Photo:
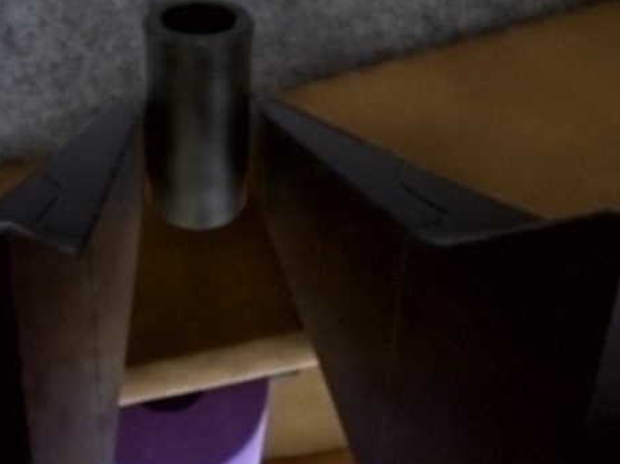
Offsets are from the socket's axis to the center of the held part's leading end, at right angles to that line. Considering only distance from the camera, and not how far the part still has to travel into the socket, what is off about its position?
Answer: It is too close to the camera

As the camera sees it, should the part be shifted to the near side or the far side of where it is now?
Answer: the far side

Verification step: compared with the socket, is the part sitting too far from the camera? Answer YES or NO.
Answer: NO

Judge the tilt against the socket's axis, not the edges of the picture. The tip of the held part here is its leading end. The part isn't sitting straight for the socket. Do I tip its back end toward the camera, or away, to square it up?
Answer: Toward

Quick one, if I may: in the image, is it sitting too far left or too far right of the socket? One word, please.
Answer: right

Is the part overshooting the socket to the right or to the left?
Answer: right

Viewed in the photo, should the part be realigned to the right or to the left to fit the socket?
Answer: Left
